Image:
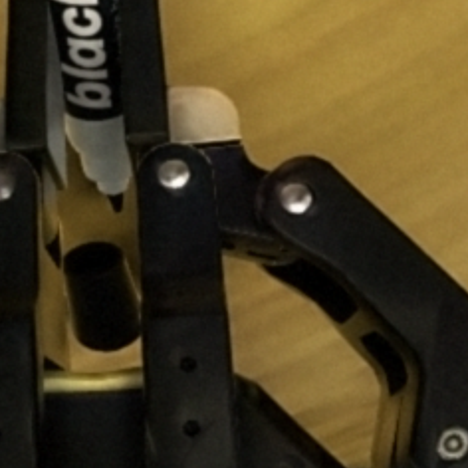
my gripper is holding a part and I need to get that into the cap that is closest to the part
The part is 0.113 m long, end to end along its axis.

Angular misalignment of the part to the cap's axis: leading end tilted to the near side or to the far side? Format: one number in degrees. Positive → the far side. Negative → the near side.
11

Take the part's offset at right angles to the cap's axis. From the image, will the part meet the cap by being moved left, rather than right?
Yes

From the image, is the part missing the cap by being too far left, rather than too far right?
No

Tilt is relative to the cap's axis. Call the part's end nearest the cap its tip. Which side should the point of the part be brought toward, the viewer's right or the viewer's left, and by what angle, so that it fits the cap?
The viewer's right, 2°

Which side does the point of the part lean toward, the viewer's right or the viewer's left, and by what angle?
The viewer's left, 2°
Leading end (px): (117, 208)
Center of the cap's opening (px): (92, 259)
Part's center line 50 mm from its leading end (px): (89, 26)
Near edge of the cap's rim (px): (95, 275)
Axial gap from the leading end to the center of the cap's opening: 13.7 mm
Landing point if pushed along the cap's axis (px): (127, 253)
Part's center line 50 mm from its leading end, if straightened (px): (76, 9)
